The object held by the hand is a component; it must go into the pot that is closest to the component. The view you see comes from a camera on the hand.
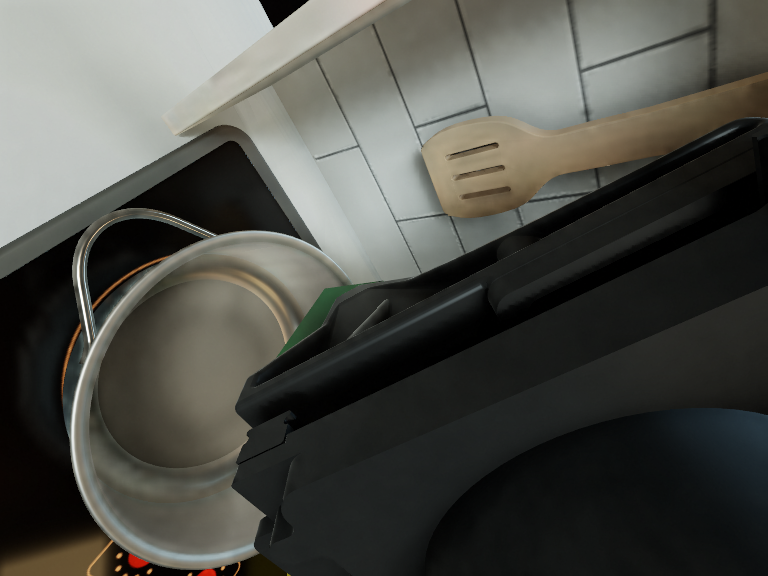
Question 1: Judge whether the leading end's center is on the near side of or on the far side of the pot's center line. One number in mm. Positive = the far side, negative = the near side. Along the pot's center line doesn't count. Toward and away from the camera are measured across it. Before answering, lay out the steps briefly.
Leading end at [321, 341], pot at [271, 389]
Gap along the axis ≈ 3.4 mm
Pushed straight in, it lands at [316, 341]
Its miss has a component of 32.6 px to the far side
Scale that way ≈ 1.96 px/mm
Offset = 32.6 / 1.96 = 16.6 mm
Answer: 16.6

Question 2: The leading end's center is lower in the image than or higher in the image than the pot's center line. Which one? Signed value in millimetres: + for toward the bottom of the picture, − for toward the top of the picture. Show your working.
Leading end at [321, 341], pot at [271, 389]
Gap along the axis ≈ 3.4 mm
Pushed straight in, it lands at [316, 341]
Its miss has a component of 55.9 px toward the top of the picture
Scale that way ≈ 2.51 px/mm
Offset = 55.9 / 2.51 = 22.3 mm
Answer: -22.3

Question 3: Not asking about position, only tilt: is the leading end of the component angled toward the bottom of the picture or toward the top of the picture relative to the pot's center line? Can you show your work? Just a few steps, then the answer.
Leading end at [321, 341]
10 mm back along its center line: [335, 342]
If it were straight, that would be at [337, 343]
The difference has a component of 0.9 px toward the top of the picture
At about 2.47 px/mm, that's 0.9 / 2.47 = 0.4 mm
Its tail end leans asin(0.4 / 10) = 2° that way, so its leading end points toward the bottom of the picture
Answer: Down

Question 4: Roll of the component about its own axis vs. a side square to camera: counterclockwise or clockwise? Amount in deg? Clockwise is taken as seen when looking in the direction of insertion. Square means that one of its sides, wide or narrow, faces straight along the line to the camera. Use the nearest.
Clockwise, 34°

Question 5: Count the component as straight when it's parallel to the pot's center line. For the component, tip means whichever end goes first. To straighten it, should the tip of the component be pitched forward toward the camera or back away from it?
The tip should be pitched forward toward the camera.

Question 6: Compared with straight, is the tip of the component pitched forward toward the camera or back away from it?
The tip is pitched back away from the camera.

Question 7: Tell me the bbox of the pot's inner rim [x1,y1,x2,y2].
[87, 238, 371, 559]

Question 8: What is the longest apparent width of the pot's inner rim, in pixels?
337 px

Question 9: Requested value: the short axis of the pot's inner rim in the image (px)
266 px

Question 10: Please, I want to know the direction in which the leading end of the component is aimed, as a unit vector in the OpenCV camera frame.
[-0.69, 0.08, 0.72]

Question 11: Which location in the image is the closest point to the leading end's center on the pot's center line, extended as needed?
[276, 390]
